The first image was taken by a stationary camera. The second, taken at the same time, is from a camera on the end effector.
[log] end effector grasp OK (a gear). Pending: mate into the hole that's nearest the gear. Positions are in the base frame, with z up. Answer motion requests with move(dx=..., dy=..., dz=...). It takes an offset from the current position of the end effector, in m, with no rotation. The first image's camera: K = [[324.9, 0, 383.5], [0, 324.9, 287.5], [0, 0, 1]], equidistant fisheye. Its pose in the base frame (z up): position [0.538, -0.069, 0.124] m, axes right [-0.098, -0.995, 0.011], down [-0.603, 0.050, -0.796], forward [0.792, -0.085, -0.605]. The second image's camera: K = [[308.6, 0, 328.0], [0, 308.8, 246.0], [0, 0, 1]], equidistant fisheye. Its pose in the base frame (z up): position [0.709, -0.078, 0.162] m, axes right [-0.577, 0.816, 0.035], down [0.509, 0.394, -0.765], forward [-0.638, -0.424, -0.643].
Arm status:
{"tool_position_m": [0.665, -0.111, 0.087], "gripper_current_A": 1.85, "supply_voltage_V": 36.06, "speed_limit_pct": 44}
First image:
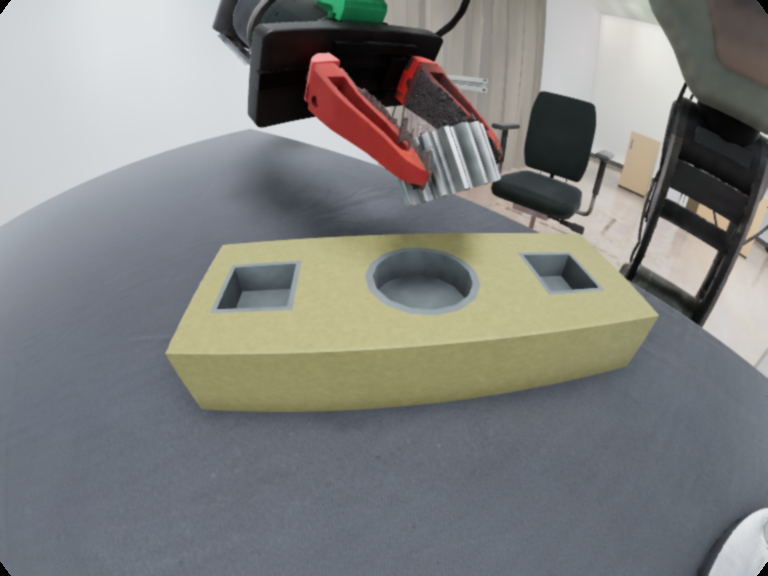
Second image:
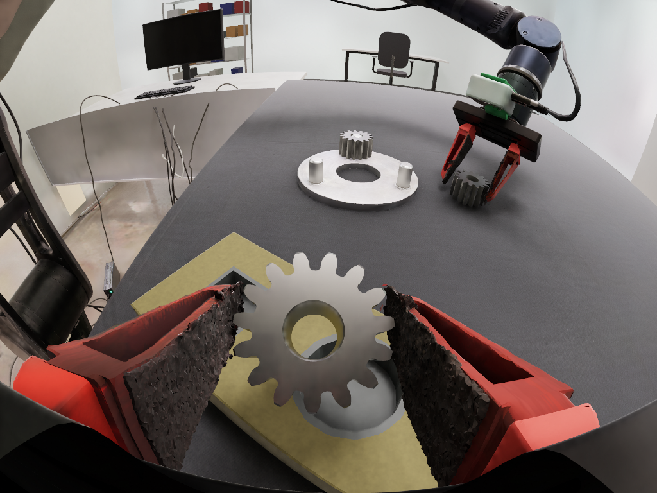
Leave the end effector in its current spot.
move(dx=0.000, dy=0.000, dz=0.000)
